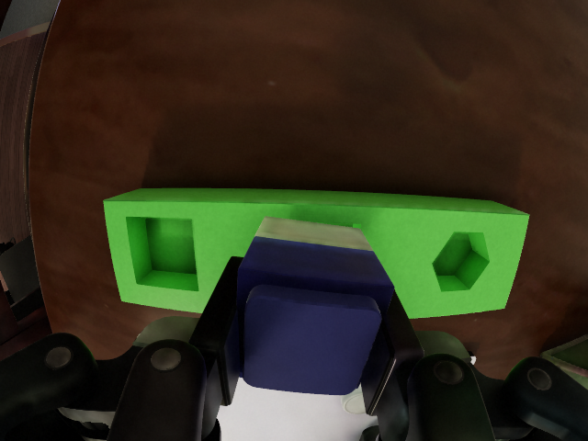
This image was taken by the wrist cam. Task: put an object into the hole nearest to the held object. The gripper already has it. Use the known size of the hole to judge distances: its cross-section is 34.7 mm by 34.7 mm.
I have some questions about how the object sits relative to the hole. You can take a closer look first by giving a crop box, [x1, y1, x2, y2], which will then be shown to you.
[130, 110, 410, 390]
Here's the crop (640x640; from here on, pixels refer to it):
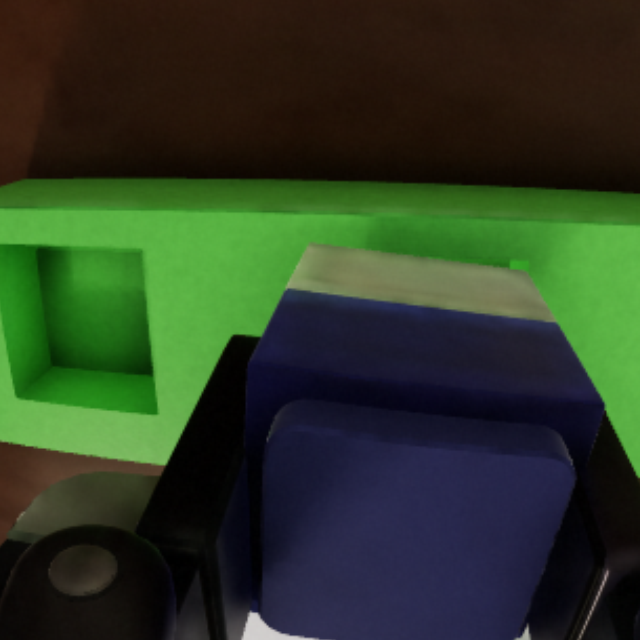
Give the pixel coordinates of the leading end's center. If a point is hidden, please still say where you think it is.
(403, 356)
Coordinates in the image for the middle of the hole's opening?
(427, 349)
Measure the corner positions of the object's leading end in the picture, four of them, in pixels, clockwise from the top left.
(308, 241), (527, 270), (486, 454), (291, 431)
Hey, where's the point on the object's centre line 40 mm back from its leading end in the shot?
(405, 535)
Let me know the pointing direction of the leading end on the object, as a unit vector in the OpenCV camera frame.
[0.04, -0.28, 0.96]
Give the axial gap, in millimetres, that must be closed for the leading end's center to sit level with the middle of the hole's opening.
19 mm
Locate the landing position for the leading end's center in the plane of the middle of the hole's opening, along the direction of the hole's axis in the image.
(402, 312)
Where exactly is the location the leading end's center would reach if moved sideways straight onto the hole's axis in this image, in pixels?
(432, 399)
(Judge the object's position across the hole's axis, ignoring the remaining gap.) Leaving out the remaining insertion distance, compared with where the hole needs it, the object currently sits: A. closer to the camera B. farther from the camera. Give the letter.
A
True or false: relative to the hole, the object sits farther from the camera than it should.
False
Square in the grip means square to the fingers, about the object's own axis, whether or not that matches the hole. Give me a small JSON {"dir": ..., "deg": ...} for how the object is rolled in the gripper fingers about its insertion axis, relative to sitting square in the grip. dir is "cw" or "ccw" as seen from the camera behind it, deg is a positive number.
{"dir": "cw", "deg": 3.0}
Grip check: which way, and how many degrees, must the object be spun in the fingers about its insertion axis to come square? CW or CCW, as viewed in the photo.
CCW 3.0°
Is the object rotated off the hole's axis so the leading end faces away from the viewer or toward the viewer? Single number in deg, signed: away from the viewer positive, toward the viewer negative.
-1.3
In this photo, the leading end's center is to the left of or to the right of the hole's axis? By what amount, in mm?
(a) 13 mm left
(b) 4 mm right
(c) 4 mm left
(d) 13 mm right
c
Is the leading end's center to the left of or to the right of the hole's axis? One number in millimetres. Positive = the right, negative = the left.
-4
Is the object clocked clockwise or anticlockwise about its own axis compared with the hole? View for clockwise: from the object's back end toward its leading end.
clockwise
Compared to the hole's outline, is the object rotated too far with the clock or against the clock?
with
